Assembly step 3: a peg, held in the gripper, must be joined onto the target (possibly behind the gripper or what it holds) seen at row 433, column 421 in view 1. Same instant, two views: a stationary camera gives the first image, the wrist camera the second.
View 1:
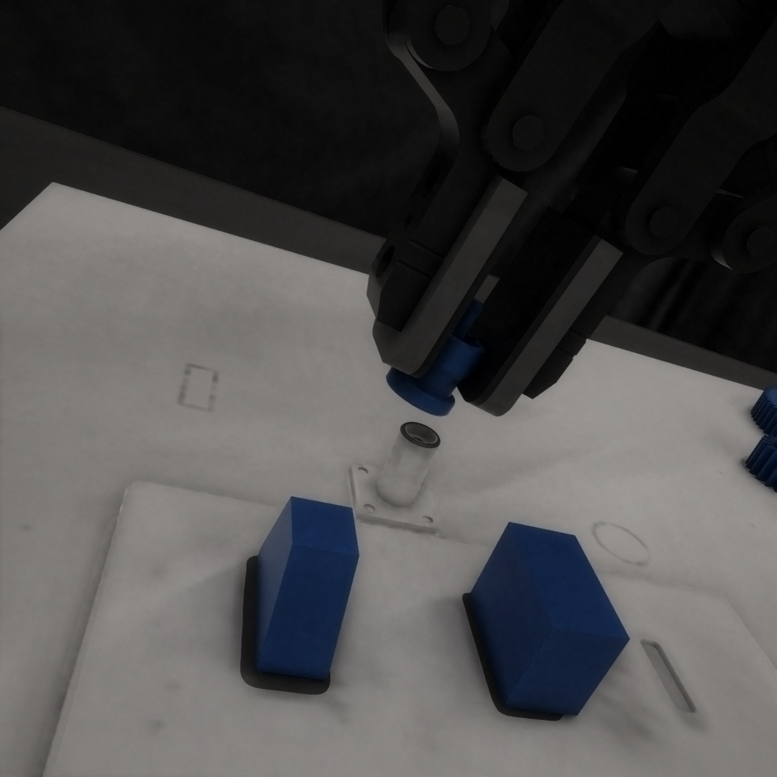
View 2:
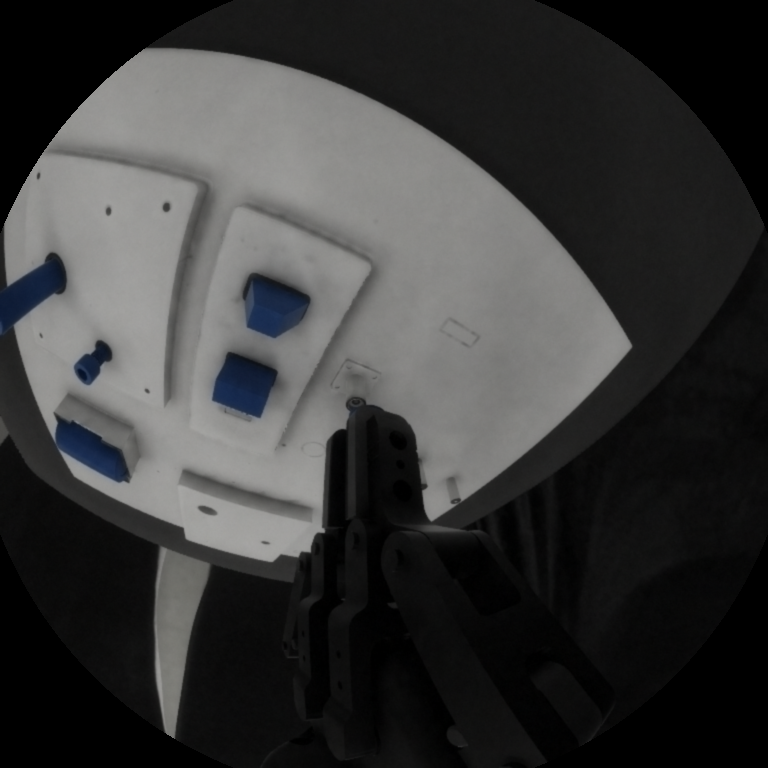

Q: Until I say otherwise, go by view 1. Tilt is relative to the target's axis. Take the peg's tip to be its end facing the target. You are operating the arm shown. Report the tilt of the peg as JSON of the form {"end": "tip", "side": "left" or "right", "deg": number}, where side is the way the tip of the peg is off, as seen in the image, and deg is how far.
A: {"end": "tip", "side": "left", "deg": 9}
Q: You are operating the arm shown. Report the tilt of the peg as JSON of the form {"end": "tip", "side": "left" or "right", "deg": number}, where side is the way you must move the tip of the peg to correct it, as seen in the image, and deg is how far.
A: {"end": "tip", "side": "right", "deg": 9}
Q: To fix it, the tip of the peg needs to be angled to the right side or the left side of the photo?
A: It needs to be angled to the right side.
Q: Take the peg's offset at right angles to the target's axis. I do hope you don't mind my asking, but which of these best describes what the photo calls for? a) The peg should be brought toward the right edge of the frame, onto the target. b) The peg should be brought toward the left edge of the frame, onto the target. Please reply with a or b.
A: a
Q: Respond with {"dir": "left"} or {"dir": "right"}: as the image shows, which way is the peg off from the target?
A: {"dir": "left"}
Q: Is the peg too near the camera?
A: No
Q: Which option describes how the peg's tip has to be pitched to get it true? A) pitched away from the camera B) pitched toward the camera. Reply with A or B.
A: A
